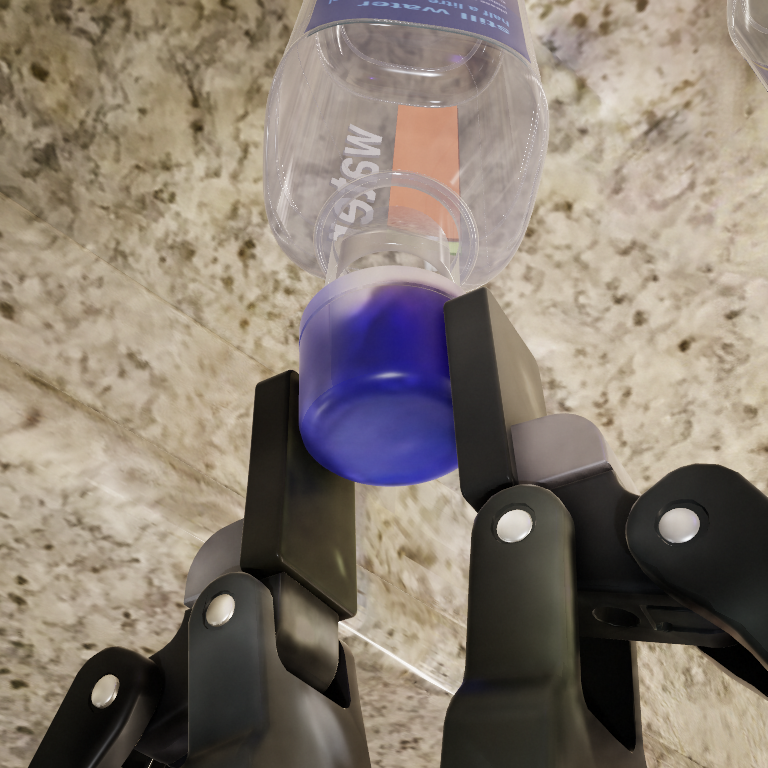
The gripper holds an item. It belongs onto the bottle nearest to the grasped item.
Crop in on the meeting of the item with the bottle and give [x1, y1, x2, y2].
[230, 90, 580, 440]
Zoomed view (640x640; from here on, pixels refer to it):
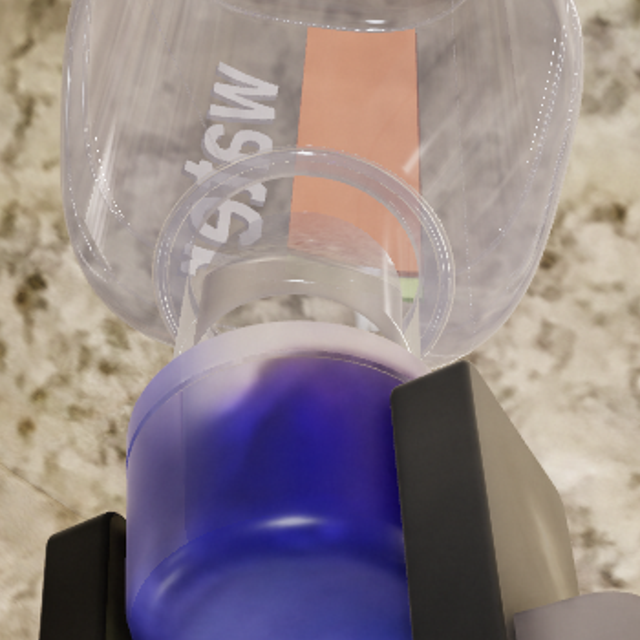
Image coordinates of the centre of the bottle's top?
(295, 386)
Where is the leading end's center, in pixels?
(291, 441)
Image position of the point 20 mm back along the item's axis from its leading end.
(301, 610)
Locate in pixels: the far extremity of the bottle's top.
(287, 484)
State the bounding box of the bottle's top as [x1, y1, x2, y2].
[172, 279, 418, 483]
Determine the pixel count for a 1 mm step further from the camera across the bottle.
8.1
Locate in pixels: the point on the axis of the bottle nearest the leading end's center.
(289, 466)
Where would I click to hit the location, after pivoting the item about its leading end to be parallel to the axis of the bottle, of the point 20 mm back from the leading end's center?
(280, 585)
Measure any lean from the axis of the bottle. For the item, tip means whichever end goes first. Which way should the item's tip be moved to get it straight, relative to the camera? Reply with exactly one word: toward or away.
away
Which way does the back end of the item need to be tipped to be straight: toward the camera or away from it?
The back end needs to be tipped toward the camera.
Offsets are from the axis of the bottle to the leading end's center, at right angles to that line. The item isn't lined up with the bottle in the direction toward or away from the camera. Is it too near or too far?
Too near
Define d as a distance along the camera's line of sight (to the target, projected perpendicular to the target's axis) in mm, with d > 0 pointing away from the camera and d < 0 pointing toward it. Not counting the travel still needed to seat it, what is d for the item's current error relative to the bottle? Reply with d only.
-2.9
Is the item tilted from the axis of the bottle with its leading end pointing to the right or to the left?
Left
